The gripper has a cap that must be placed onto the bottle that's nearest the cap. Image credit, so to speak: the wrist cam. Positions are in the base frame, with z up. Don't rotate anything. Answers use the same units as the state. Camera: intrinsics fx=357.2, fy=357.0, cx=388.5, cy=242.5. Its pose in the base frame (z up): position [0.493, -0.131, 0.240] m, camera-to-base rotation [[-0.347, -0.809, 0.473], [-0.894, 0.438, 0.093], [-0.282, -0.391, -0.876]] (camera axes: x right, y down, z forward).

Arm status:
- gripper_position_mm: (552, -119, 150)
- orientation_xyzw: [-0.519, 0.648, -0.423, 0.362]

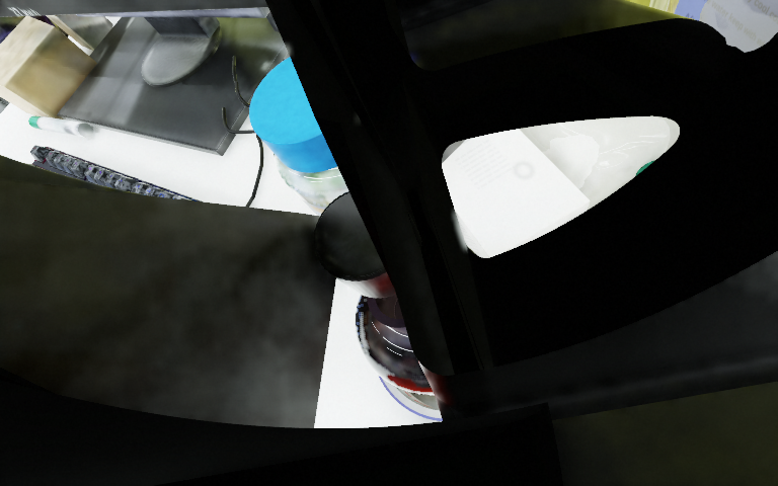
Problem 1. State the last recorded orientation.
[-0.519, 0.648, -0.423, 0.362]
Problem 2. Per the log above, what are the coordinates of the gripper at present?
(552, -119, 150)
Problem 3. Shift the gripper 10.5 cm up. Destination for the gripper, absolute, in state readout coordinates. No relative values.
(552, -119, 255)
